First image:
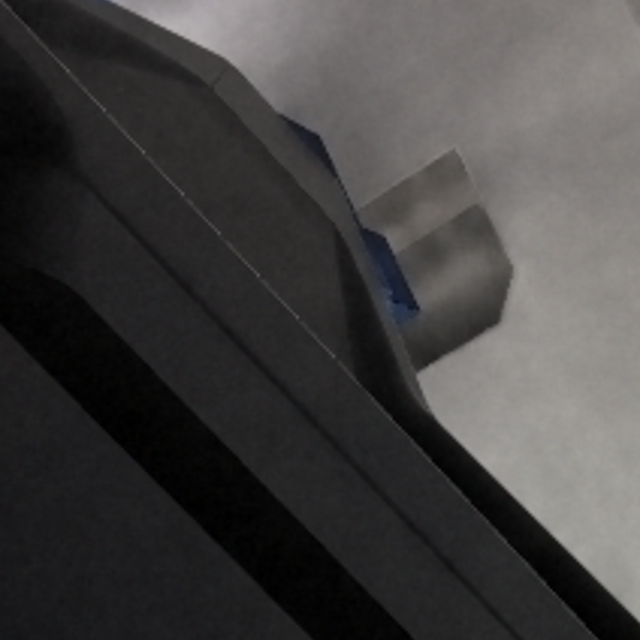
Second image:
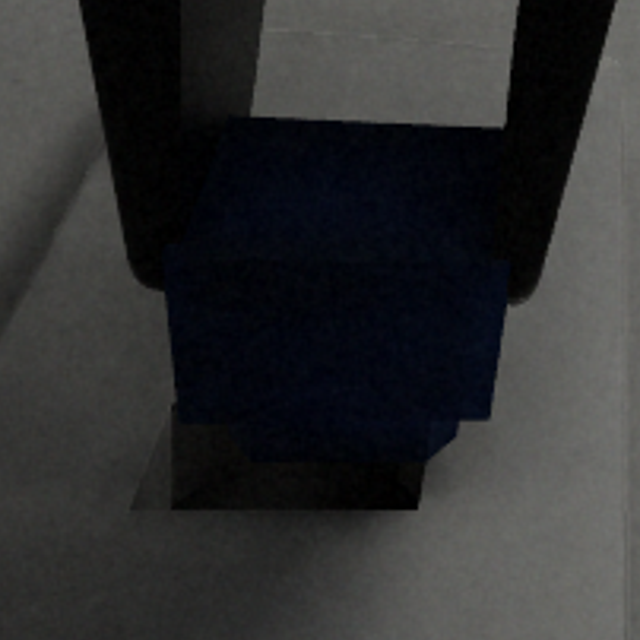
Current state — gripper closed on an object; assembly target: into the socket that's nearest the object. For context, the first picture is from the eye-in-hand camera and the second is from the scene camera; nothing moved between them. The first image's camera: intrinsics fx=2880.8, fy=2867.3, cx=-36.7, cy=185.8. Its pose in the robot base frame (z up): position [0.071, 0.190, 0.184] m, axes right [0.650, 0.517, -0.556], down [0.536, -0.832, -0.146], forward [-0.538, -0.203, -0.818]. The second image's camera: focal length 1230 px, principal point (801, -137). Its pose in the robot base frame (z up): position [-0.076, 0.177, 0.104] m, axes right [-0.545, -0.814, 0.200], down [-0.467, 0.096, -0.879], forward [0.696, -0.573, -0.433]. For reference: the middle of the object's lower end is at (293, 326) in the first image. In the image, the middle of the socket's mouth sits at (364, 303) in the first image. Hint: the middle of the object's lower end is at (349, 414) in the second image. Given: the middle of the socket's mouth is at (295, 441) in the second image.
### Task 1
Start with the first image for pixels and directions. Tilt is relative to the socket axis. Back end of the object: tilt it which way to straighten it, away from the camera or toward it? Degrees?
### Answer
Toward the camera, 4°
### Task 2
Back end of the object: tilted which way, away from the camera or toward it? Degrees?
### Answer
Away from the camera, 4°
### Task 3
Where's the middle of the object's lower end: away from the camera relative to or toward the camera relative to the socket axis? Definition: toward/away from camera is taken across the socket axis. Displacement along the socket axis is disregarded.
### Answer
Away
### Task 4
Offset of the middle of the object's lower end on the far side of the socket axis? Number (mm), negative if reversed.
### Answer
+2.9
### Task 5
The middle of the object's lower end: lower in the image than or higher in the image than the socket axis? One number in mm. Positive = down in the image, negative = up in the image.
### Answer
+2.6
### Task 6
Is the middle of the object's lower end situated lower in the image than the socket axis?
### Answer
Yes
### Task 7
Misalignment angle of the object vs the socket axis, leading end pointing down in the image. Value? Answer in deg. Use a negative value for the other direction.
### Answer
+5
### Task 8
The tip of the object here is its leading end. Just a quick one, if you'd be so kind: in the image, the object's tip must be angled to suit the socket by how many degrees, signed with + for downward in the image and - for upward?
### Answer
-5°
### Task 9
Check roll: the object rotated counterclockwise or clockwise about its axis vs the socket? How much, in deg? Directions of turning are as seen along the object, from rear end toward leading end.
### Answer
Counterclockwise, 1°
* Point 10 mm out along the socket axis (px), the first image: (293, 285)
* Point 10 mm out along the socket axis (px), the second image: (298, 351)
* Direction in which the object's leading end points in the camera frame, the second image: [-0.21, 0.82, 0.53]
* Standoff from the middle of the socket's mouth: 3.3 mm
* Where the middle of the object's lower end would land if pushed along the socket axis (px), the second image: (347, 443)
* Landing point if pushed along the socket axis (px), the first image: (316, 332)
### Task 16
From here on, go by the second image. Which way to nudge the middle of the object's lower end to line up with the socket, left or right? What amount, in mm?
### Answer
Left, 3.8 mm
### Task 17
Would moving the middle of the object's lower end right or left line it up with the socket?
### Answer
Left
